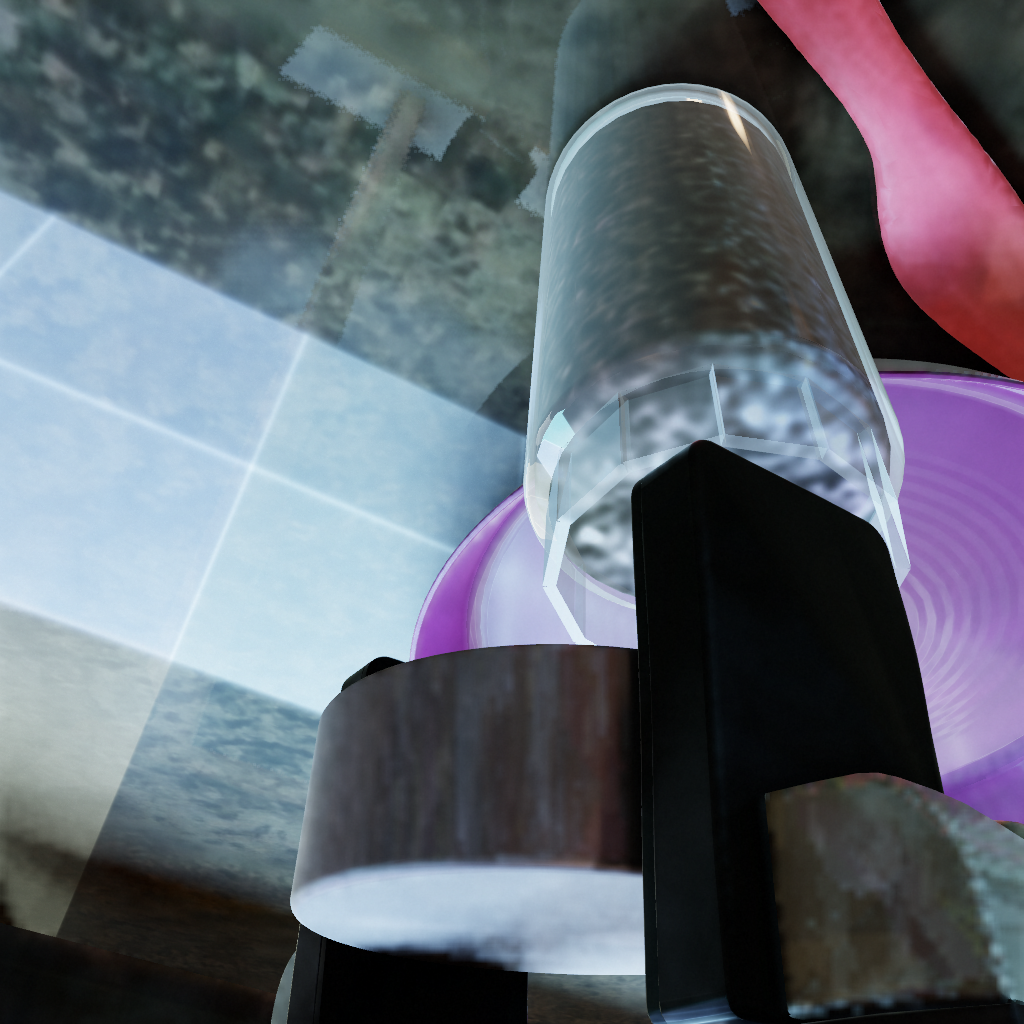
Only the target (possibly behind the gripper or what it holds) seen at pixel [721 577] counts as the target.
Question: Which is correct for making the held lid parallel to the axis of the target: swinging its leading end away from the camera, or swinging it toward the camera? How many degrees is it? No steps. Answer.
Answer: away, 14°
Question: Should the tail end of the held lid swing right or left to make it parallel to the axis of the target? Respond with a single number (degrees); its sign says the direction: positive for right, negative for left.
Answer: 1
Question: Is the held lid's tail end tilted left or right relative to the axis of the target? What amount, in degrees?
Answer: left, 1°
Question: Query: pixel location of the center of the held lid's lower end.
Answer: [565, 749]
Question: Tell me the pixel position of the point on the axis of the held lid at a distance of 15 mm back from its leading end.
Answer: [563, 935]
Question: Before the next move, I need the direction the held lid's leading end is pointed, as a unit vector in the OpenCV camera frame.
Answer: [0.04, -0.83, 0.55]
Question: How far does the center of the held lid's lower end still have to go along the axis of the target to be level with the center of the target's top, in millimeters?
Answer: 21 mm
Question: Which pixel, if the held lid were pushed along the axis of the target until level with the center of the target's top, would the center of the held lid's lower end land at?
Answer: [569, 574]
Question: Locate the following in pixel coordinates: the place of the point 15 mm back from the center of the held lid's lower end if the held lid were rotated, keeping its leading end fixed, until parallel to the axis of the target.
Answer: [562, 919]
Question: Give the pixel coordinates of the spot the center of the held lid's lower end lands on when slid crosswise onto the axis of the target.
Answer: [746, 755]
